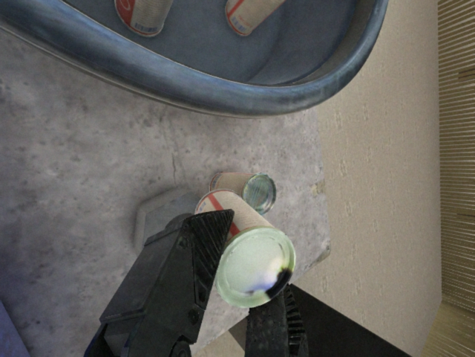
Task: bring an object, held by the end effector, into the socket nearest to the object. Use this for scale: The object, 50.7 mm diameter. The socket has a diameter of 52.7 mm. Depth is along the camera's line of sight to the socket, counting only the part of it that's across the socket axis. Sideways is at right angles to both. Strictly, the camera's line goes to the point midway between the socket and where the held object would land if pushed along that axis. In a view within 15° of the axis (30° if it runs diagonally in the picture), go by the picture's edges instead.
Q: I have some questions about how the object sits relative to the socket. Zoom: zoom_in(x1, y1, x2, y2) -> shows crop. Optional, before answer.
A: zoom_in(110, 87, 380, 357)
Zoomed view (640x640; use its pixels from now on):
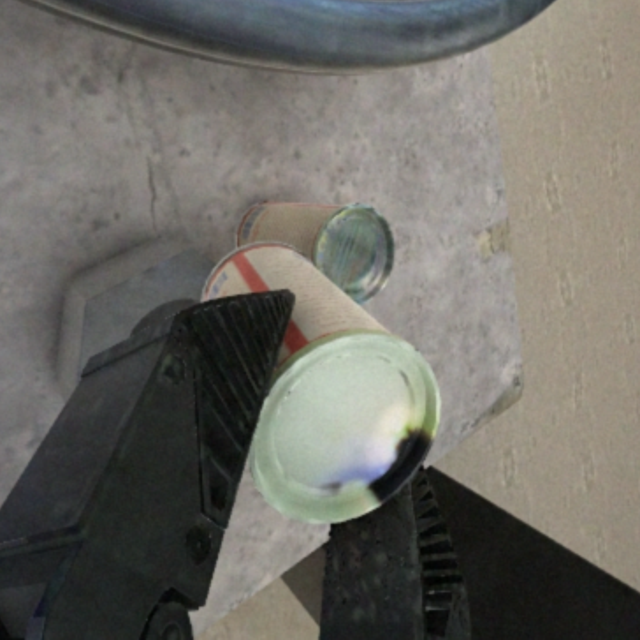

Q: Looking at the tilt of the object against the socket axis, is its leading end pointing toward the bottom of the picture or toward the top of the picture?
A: up

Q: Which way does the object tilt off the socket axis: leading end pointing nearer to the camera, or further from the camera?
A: further
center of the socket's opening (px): (180, 354)
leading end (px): (263, 300)
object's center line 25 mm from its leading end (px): (279, 325)
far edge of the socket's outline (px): (222, 377)
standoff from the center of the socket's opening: 44.0 mm
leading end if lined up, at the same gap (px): (219, 387)
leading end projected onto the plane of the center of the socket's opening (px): (219, 282)
